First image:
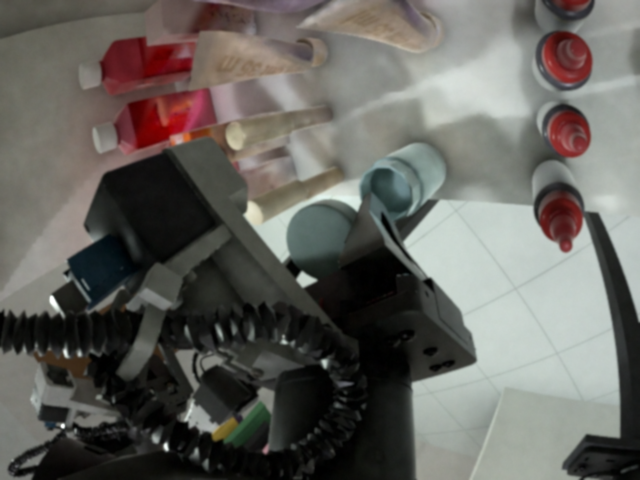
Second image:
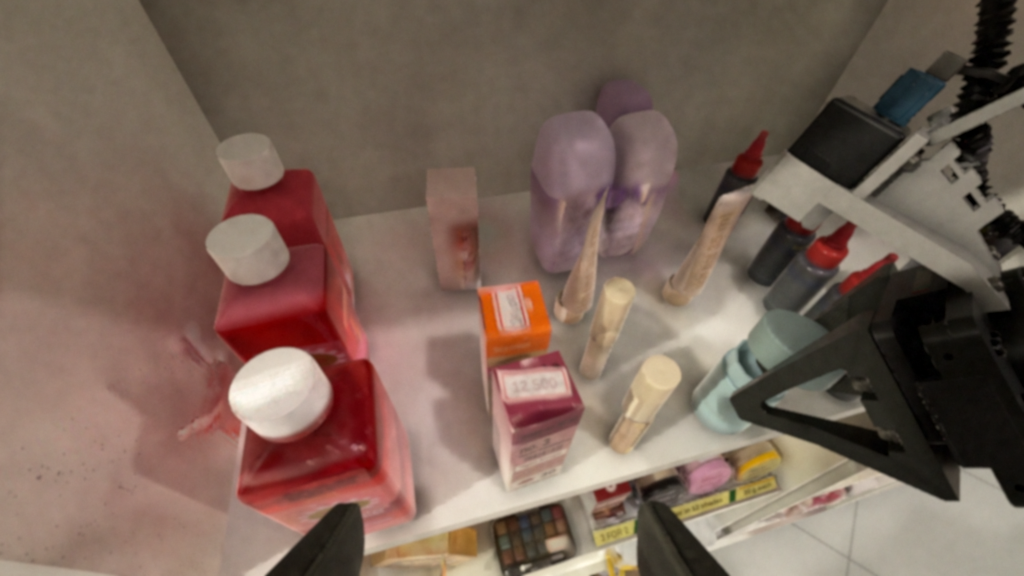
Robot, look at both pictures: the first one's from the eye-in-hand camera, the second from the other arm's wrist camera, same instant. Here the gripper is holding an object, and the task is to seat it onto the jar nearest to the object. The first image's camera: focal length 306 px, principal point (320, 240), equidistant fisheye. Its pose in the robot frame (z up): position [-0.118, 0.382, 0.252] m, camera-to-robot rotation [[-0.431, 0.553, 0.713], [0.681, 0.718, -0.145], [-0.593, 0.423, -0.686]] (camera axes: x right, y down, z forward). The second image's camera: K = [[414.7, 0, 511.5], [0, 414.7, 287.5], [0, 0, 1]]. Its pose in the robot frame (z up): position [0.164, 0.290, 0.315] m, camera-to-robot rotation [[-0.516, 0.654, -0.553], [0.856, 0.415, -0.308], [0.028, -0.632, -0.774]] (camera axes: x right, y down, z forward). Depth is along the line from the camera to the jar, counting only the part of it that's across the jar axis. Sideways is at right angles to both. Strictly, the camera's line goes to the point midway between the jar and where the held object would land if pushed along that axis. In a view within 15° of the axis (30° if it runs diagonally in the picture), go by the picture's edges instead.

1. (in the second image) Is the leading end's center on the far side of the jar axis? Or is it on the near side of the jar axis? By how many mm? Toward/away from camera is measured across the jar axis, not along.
20.8 mm to the near side

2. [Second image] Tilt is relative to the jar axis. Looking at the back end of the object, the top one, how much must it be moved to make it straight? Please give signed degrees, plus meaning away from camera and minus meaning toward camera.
-16°

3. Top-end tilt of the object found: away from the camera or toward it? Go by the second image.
The top end is tilted 16° away from the camera.

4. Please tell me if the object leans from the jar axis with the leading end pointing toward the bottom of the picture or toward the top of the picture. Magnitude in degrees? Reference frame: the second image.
2 degrees down

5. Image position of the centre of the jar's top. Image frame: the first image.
(384, 194)

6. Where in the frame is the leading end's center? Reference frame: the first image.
(332, 235)

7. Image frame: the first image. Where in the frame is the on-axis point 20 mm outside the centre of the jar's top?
(368, 205)

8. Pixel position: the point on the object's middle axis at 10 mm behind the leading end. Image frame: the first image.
(325, 241)

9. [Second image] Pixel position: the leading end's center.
(786, 358)

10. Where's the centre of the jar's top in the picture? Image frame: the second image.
(765, 362)

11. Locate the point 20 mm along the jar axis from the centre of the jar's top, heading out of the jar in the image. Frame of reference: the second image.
(783, 345)

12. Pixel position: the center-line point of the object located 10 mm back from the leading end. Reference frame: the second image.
(799, 345)

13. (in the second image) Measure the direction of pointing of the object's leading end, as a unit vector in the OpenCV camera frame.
[-0.23, 0.76, 0.61]

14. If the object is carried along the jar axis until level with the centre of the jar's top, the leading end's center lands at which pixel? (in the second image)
(754, 388)

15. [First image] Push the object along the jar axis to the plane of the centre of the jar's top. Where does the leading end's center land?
(363, 213)
